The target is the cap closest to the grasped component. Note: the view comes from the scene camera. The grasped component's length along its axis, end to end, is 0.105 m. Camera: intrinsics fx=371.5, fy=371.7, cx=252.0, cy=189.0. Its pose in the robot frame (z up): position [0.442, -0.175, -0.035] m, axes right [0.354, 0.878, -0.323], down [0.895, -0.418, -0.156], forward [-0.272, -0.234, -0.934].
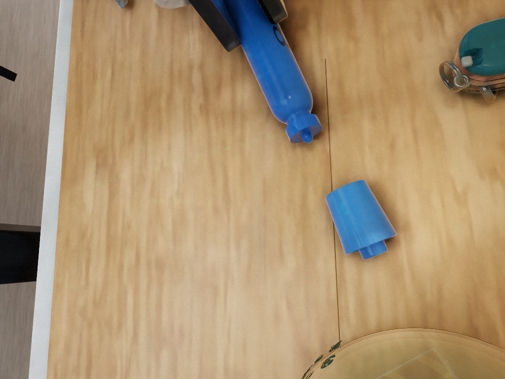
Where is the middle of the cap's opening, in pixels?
(344, 189)
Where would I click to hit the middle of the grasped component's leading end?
(309, 142)
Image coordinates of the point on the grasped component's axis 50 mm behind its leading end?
(261, 38)
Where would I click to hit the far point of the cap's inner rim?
(345, 192)
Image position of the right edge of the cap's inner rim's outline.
(363, 181)
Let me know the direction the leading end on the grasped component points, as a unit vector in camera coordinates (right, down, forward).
[0.36, 0.89, -0.27]
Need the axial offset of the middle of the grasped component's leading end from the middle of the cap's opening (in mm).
22 mm
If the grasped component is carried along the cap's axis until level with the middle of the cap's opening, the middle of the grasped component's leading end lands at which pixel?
(333, 194)
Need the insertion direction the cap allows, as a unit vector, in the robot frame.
[1.00, 0.00, 0.00]
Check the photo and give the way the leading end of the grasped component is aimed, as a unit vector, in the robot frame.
[1.00, 0.00, -0.01]
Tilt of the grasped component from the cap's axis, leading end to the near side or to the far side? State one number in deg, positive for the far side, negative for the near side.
0
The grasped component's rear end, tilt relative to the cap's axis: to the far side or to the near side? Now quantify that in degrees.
0°
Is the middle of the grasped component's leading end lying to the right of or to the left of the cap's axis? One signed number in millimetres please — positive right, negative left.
-4
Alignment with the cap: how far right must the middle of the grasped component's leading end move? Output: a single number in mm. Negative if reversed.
+4
